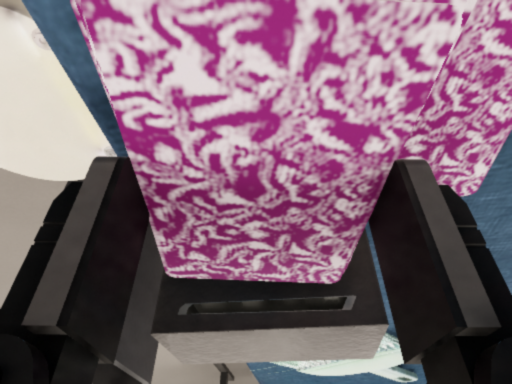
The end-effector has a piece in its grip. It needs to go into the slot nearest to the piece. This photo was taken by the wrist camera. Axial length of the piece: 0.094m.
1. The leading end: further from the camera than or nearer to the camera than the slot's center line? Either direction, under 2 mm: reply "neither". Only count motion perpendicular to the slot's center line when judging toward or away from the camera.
further
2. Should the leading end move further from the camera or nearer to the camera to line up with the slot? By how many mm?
nearer, 2.6 mm
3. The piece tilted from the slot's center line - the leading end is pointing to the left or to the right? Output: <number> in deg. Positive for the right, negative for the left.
-8
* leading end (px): (257, 277)
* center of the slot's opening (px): (265, 306)
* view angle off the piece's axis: 28 degrees
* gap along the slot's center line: 18.8 mm
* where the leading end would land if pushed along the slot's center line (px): (264, 300)
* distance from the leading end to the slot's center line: 2.6 mm
